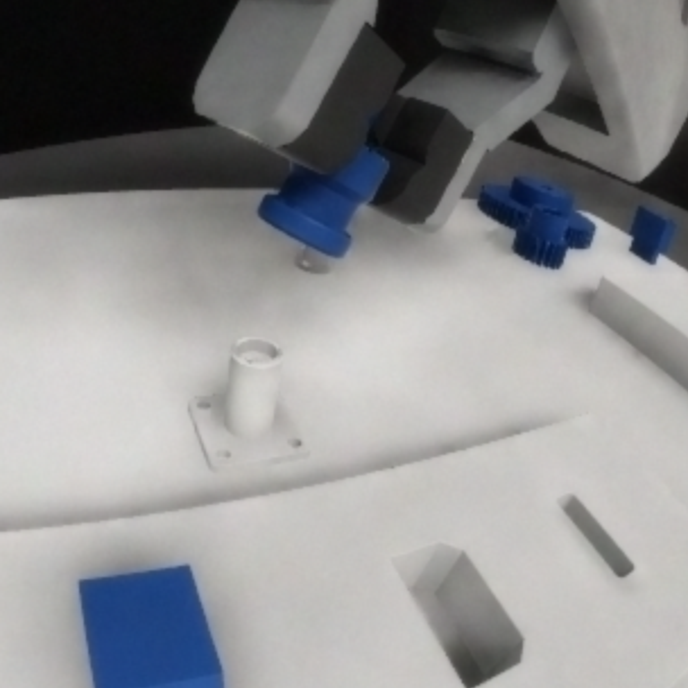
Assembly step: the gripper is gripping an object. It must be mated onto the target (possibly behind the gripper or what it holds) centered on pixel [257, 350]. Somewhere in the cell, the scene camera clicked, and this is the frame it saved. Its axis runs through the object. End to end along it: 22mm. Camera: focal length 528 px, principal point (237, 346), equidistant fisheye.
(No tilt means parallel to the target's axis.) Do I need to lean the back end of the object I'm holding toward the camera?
Yes.

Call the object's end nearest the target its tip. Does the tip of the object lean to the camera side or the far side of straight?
It leans to the camera side, by 14°.

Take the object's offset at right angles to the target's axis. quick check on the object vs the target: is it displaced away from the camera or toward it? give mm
away from the camera, 2.9 mm

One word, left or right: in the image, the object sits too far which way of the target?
right

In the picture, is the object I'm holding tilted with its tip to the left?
Yes

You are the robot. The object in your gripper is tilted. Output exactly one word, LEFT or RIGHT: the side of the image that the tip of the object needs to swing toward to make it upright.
RIGHT

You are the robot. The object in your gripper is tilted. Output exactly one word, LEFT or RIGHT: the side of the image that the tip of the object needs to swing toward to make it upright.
RIGHT
